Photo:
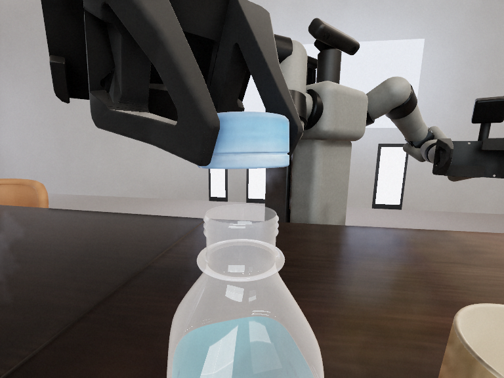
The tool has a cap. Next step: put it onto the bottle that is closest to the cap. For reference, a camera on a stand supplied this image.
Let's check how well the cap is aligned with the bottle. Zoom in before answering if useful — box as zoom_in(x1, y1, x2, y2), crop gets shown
zoom_in(150, 60, 340, 250)
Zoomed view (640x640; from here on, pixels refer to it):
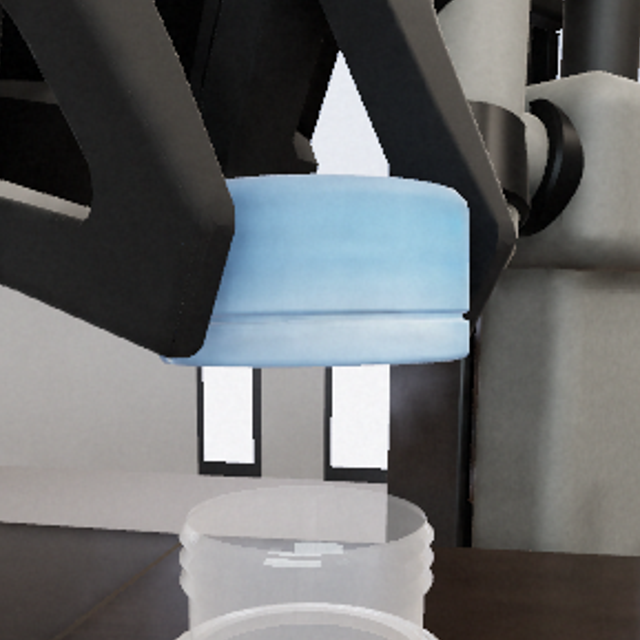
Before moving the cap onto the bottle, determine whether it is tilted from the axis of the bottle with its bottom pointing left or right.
Right
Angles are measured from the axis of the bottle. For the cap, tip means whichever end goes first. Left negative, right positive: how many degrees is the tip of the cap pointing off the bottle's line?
2°
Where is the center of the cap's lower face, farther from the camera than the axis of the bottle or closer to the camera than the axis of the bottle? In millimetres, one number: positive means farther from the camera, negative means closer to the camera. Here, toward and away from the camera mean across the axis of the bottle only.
-1.8
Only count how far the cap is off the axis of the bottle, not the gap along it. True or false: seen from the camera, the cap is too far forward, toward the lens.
True
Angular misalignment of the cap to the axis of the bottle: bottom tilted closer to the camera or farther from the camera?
Closer
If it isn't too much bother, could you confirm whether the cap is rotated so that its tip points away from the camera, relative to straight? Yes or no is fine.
No
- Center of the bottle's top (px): x=307, y=519
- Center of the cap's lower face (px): x=315, y=359
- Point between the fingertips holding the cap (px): x=362, y=296
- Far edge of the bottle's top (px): x=307, y=489
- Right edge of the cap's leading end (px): x=466, y=356
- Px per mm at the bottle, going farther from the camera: 2.6
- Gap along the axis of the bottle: 17.3 mm
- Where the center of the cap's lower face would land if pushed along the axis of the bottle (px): x=314, y=524
